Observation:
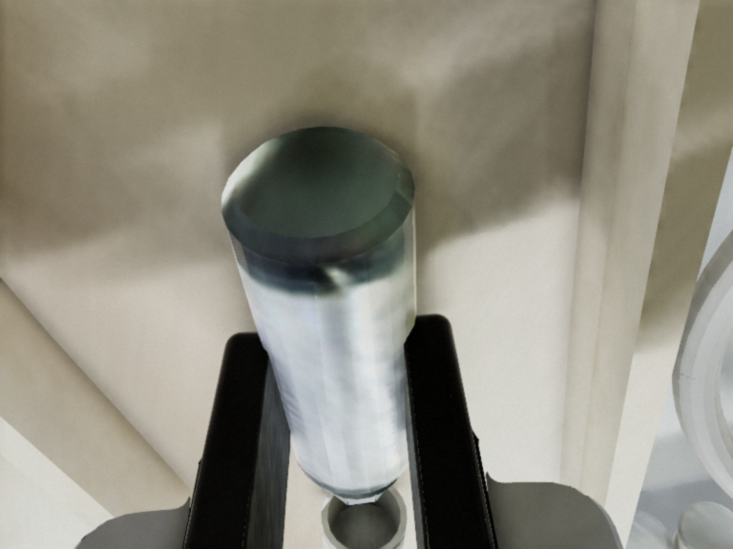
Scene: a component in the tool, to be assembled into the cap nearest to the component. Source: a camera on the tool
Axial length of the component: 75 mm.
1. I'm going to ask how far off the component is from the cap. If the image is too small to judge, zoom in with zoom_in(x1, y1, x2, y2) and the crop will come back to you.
zoom_in(230, 249, 530, 549)
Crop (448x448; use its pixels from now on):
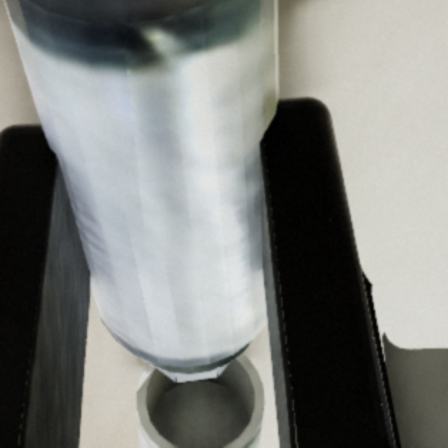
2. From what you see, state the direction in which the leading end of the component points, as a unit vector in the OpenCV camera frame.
[0.06, 0.65, 0.76]
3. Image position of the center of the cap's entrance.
[200, 397]
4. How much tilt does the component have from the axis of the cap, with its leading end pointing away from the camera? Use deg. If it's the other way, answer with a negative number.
1
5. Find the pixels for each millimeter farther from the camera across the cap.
7.1
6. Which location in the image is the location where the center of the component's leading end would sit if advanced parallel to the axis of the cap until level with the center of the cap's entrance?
[191, 383]
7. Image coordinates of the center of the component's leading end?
[191, 332]
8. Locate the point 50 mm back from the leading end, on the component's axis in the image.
[153, 95]
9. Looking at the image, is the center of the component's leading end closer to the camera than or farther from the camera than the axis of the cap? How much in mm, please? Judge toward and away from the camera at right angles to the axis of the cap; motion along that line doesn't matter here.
Farther, 2 mm
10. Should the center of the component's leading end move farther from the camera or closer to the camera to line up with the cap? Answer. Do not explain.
Closer
